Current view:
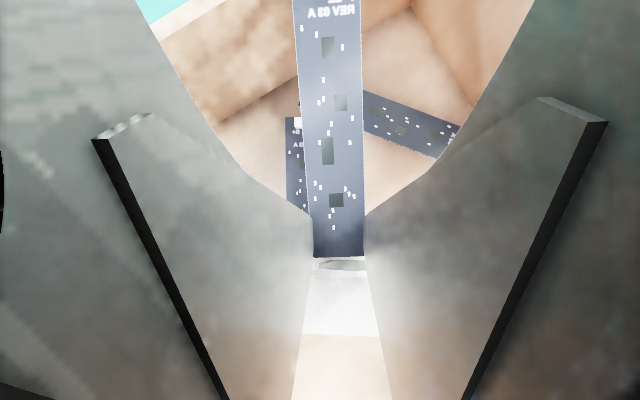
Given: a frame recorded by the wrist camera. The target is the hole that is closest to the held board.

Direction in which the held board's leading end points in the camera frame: [0.06, 0.96, 0.29]
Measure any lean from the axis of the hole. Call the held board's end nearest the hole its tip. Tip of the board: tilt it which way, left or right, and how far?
4° to the left
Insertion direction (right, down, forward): [0.00, 0.94, 0.33]
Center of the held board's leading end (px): [339, 256]
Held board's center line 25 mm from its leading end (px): [335, 191]
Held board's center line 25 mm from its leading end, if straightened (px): [341, 192]
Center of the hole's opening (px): [358, 265]
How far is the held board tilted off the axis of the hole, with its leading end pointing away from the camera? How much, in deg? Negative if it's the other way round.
-2
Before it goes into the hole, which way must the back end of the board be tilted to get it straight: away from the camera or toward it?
The back end must be tilted 2° toward the camera.
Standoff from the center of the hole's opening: 2.7 mm
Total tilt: 5°
